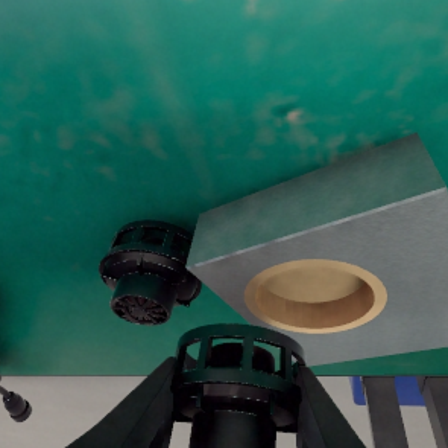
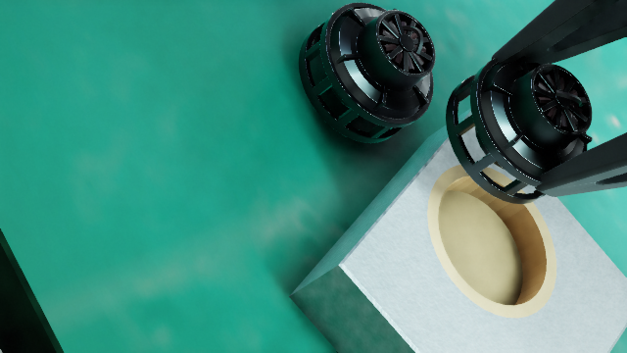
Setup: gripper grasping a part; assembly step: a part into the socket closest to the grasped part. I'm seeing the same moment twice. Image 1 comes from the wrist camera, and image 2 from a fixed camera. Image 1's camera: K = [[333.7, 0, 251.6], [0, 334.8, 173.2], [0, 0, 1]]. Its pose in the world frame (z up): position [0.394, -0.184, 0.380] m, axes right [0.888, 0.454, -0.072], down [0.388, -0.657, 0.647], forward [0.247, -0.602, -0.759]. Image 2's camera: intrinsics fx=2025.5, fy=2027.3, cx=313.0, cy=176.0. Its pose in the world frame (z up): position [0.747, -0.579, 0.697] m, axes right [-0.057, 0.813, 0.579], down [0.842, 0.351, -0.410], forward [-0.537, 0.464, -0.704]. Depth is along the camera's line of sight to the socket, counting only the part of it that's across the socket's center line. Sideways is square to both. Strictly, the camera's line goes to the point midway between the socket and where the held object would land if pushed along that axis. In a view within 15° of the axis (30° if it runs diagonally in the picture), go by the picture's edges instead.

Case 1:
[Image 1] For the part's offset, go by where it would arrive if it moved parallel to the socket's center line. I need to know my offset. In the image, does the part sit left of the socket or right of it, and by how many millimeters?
Left of it, 22.8 mm

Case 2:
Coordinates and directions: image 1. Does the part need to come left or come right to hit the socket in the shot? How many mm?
Right, 22.8 mm

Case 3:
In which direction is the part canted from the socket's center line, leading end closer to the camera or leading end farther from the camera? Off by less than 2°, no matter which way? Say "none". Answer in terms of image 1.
none

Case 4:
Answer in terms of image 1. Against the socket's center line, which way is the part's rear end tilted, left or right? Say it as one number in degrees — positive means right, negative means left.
0

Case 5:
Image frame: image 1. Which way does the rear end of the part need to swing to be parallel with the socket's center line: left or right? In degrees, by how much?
0°

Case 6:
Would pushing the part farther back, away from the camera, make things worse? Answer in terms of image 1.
Yes

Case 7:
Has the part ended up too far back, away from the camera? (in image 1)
Yes
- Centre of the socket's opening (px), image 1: [313, 301]
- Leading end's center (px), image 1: [241, 352]
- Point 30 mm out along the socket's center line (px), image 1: [321, 407]
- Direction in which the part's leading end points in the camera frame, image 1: [0.07, -0.66, 0.75]
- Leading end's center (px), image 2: [500, 140]
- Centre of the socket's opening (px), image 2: [493, 239]
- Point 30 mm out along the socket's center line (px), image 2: [565, 196]
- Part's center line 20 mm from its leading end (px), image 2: [547, 109]
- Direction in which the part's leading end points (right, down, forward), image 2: [-0.57, 0.41, 0.71]
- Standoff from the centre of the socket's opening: 17.1 mm
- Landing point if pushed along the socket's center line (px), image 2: [461, 166]
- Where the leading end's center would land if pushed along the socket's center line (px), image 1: [245, 299]
